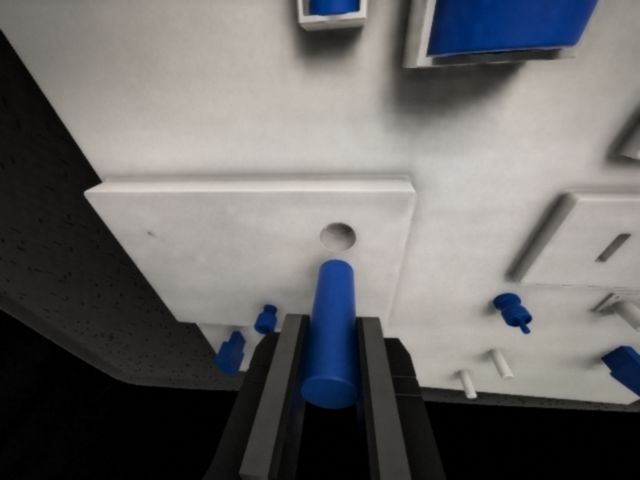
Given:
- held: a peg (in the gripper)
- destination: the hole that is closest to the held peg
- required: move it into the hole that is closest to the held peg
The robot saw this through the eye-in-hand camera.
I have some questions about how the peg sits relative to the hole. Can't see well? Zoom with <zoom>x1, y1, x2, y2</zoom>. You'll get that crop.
<zoom>170, 130, 470, 430</zoom>
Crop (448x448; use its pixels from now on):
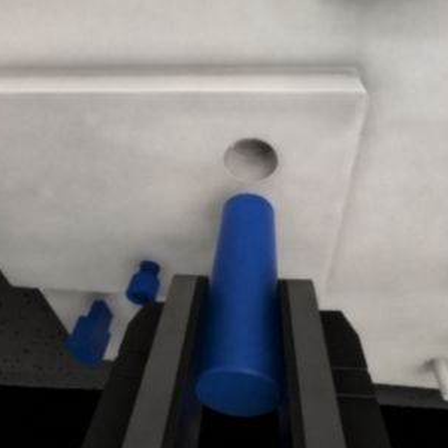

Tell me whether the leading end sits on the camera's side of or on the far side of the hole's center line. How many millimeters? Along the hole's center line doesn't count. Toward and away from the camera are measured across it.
9 mm to the far side

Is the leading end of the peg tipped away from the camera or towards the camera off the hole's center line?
away
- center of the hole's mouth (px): (250, 161)
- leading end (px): (248, 213)
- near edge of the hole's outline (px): (251, 138)
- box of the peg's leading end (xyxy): [221, 192, 274, 233]
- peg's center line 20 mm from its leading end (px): (245, 265)
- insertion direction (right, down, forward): [0.10, -0.61, 0.79]
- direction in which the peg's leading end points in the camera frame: [0.10, -0.51, 0.86]
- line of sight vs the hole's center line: 37 degrees
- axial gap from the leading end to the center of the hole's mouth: 14 mm
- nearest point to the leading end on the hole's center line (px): (248, 191)
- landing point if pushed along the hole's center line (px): (249, 182)
